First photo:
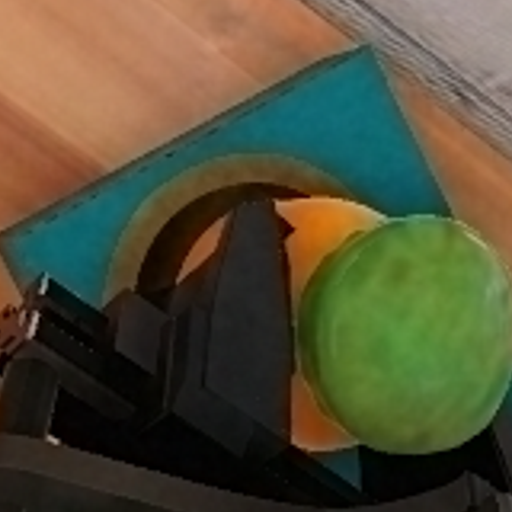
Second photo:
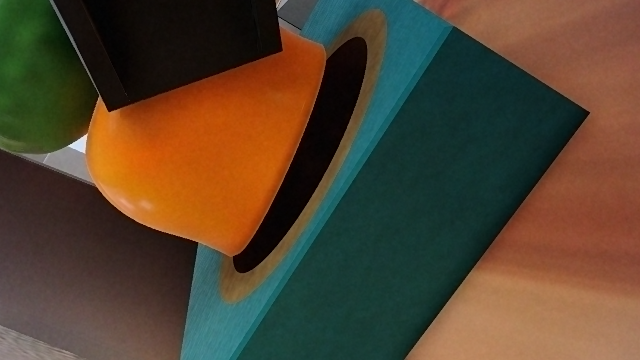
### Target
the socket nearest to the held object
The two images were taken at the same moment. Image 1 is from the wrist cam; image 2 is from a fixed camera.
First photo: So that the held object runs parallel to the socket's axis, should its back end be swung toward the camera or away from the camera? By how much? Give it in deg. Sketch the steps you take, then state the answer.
If it were straight, the held object would be seen about 23° from end-on
It's seen about 29° from end-on
Its back end leans 29 - 23 = 6° away from the camera, so its leading end points toward the camera
So: toward, 6°
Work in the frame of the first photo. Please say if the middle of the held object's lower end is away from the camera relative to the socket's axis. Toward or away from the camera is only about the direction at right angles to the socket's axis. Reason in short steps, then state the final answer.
The first photo: leading end at (274,315), socket at (256,310)
The second photo: leading end at (278,152), socket at (294,152)
Let g be the gap along the axis, d the offset away from the first photo's camera, and s the offset downward in the first photo
s ≈ 0.3 mm
In the first photo it looks 2.9 mm out along the axis: 0.37 g + 0.93 d = 2.9
In the second photo it looks 2.4 mm out along the axis: 0.97 g + 0.18 d + 0.13 s = 2.4
Solving: g = 2.0 mm, d = 2.3 mm
So: yes
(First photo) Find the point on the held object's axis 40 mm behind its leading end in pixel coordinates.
(417,335)
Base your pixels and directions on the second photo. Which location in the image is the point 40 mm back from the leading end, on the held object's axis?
(35,45)
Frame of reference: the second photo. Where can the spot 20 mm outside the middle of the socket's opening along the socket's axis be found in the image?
(180,92)
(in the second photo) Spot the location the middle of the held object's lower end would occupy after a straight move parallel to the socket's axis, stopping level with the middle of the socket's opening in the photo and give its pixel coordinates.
(289,157)
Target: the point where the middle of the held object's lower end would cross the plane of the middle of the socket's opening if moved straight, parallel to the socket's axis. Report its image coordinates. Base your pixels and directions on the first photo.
(269,314)
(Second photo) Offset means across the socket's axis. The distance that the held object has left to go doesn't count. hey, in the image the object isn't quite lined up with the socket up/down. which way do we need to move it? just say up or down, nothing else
up
